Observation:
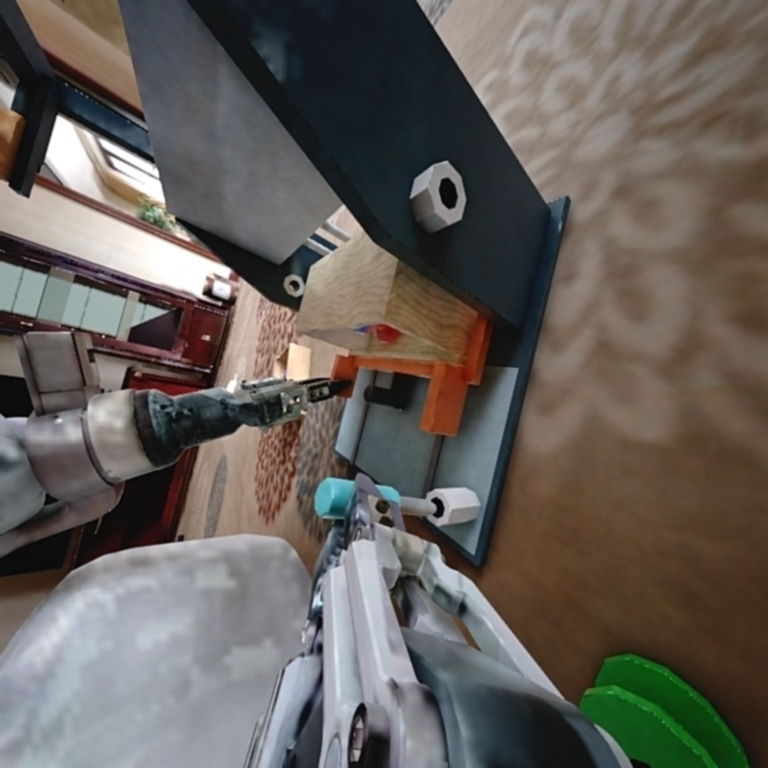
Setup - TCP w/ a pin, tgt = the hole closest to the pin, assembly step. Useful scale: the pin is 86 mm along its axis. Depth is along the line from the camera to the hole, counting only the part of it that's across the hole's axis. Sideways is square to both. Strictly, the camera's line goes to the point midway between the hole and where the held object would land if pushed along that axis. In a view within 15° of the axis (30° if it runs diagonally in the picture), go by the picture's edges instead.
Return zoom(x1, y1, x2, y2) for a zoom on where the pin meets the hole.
zoom(360, 460, 460, 560)
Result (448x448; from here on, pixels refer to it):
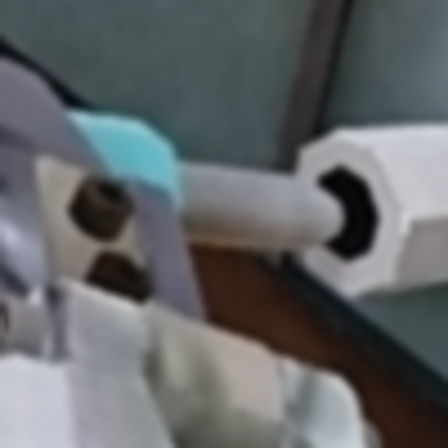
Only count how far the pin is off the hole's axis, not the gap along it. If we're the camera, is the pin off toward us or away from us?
toward us
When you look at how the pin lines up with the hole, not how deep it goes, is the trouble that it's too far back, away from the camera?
No
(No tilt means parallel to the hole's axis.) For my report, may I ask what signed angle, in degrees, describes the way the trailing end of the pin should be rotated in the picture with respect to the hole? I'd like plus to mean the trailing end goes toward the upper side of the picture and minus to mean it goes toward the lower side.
-7°
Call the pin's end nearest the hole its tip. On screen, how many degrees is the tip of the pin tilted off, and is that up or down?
7°, down
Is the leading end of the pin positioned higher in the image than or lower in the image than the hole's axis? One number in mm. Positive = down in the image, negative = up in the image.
0
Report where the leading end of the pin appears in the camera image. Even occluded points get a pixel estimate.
(330, 217)
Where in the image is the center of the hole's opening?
(344, 213)
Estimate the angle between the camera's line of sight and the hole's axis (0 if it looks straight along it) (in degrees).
41 deg
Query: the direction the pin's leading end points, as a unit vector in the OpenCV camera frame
[0.75, 0.34, 0.57]
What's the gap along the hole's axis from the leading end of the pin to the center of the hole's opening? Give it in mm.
5 mm
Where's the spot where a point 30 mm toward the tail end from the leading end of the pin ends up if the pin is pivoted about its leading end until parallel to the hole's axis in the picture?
(185, 234)
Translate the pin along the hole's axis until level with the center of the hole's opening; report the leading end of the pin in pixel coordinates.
(352, 214)
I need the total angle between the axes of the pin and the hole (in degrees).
8 deg
